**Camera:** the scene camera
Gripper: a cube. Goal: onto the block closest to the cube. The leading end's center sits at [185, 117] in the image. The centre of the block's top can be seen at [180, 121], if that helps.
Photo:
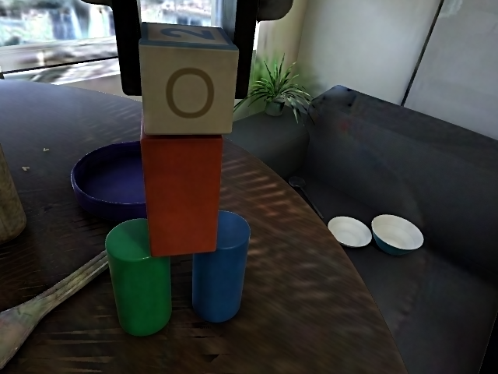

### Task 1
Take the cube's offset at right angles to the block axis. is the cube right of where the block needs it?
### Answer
yes
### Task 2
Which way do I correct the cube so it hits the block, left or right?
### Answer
left
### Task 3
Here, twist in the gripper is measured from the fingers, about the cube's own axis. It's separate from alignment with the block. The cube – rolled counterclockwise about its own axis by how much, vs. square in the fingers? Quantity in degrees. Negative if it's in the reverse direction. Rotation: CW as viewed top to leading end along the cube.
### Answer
1
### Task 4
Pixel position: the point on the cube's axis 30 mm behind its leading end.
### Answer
[186, 35]
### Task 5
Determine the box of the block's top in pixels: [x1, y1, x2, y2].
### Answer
[139, 106, 224, 139]
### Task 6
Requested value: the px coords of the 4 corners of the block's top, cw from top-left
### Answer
[141, 106], [212, 106], [224, 138], [139, 139]
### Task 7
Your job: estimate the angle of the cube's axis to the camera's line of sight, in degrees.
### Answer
66°
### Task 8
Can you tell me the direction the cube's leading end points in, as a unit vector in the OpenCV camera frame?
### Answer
[-0.11, 0.81, 0.57]
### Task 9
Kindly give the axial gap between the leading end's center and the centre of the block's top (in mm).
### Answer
2.0 mm
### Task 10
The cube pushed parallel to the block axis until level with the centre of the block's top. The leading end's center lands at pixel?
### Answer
[185, 122]
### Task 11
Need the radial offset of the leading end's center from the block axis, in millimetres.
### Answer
2.2 mm
